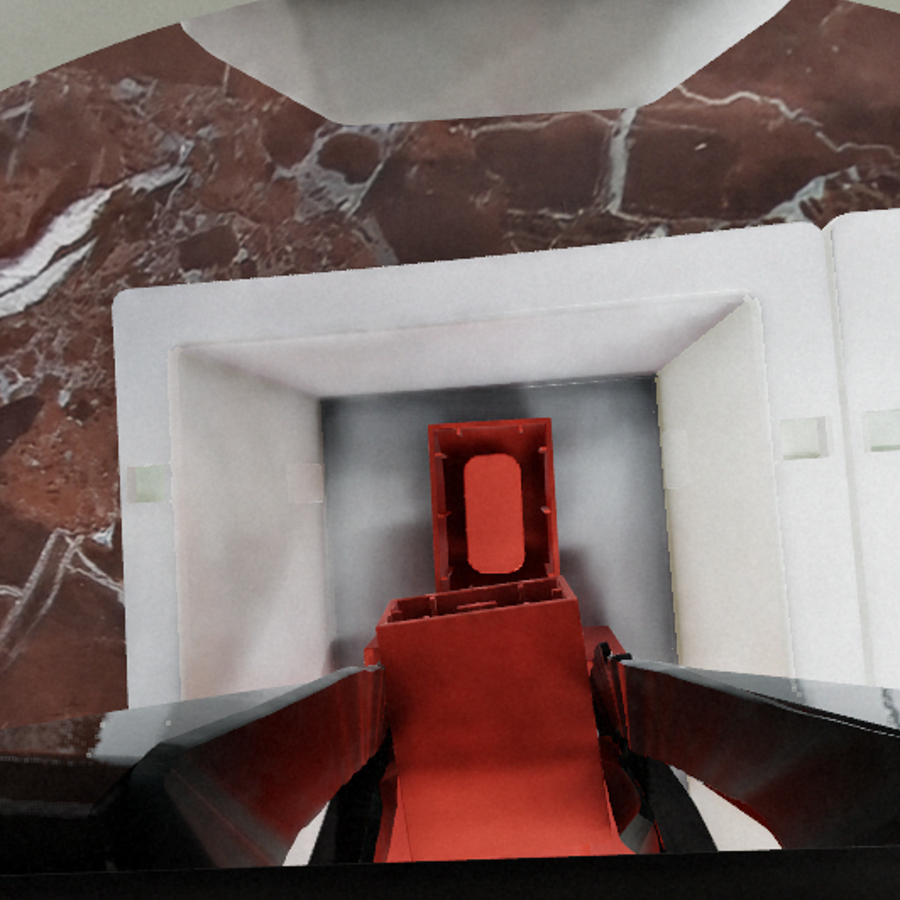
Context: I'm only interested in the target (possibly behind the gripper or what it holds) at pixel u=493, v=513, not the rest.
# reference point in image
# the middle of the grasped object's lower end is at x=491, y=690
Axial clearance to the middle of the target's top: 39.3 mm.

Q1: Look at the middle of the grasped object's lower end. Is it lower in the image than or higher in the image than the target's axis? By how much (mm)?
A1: 30 mm lower
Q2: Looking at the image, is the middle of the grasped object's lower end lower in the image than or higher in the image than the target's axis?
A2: Lower
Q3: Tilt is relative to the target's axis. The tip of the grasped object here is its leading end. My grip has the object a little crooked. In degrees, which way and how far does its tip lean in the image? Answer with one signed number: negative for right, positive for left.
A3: 3.7°
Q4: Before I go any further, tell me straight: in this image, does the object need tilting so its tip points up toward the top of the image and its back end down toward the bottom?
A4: No
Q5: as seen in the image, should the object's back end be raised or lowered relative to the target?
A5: it should be raised.
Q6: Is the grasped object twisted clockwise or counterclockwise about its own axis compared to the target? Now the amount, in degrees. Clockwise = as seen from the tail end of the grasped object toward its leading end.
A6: 5.3 degrees counterclockwise
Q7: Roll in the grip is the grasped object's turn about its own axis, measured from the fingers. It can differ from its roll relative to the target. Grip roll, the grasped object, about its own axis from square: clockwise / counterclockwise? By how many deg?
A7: 5.3 degrees counterclockwise
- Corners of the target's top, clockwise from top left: x=426, y=423, x=551, y=416, x=562, y=607, x=435, y=611
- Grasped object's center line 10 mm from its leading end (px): x=492, y=716
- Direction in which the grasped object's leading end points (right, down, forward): [0.03, -0.03, 1.00]
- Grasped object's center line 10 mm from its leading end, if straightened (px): x=489, y=712
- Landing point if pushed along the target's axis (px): x=498, y=632
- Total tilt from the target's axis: 5.4 degrees
